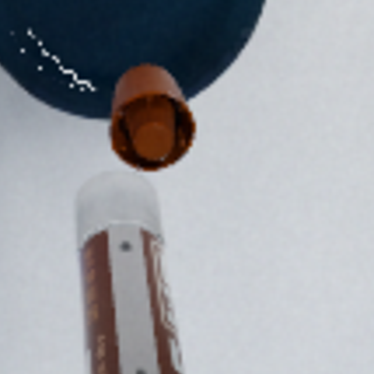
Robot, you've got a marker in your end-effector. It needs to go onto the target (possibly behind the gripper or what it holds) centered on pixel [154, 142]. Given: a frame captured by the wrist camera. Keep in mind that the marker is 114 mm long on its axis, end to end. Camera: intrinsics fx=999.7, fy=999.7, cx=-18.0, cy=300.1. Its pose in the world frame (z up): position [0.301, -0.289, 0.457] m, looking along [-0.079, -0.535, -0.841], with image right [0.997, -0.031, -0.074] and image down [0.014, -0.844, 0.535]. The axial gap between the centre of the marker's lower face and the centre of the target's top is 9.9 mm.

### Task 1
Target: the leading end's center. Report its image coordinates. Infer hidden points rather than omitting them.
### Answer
[115, 203]

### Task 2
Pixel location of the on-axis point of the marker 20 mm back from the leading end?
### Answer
[122, 268]

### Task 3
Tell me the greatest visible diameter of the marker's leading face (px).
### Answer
85 px

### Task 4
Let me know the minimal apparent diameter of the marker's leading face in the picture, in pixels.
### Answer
65 px

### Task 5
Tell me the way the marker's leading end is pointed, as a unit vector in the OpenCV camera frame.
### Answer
[0.02, -0.71, 0.70]

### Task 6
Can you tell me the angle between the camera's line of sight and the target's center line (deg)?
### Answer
24 deg

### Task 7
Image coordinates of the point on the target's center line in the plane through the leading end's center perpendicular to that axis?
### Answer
[157, 162]

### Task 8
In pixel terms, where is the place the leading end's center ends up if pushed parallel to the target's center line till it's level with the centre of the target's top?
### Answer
[114, 182]

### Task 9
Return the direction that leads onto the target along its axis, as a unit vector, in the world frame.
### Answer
[0.00, 0.00, -1.00]

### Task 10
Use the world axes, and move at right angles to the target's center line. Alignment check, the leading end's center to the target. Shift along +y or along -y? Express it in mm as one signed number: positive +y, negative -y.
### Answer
9.4

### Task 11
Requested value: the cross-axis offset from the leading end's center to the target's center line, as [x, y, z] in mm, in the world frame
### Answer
[8.1, 9.4, 0.0]

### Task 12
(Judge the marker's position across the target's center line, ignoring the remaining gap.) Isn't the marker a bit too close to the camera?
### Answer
No

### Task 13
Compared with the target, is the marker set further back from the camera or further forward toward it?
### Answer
Further back

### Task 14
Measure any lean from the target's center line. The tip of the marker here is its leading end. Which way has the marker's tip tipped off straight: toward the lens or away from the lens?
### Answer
Toward the lens, by 13°.

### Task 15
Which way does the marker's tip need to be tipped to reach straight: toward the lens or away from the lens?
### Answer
Away from the lens, by 13°.

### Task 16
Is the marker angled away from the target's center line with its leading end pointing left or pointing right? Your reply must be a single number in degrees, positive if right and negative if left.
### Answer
0

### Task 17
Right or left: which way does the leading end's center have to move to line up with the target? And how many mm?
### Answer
Right, 9.5 mm
